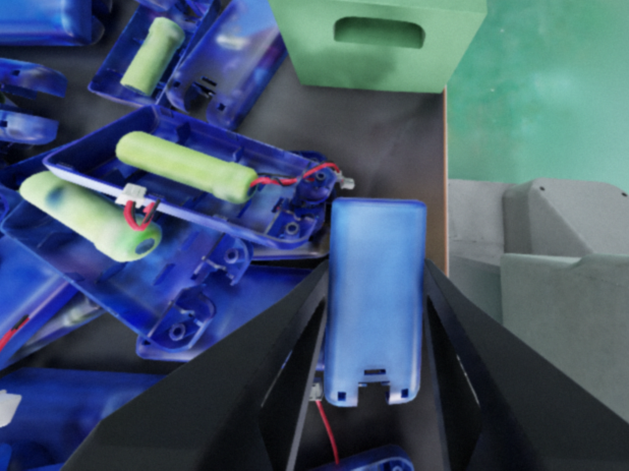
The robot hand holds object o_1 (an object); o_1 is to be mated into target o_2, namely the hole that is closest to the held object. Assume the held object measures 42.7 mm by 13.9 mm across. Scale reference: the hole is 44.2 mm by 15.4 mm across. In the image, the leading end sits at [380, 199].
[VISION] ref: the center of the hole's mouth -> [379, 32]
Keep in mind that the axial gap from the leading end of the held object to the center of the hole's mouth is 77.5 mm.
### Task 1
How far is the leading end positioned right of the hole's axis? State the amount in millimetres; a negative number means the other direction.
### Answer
2.7
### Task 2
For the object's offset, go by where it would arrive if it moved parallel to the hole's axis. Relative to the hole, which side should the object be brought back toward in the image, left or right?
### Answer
Left
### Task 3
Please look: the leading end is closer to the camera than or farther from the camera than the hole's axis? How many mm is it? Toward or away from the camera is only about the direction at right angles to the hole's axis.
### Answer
Farther, 11.3 mm
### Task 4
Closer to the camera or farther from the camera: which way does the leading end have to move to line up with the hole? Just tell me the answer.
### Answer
Closer
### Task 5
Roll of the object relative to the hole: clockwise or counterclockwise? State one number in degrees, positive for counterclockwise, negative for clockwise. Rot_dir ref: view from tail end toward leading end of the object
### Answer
-2
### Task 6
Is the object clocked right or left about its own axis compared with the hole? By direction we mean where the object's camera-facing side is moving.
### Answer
Right
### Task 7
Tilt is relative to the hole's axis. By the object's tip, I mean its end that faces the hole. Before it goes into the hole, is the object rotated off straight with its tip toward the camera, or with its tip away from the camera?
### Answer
It's rotated with its tip toward the camera.
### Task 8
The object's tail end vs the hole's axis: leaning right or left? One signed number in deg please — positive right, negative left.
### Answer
-1
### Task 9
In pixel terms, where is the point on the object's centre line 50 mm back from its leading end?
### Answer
[375, 313]
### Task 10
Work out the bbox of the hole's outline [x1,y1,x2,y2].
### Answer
[333, 16, 424, 48]
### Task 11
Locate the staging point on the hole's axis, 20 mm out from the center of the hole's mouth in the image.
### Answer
[378, 69]
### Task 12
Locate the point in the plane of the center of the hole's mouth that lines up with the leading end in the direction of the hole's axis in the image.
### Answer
[384, 50]
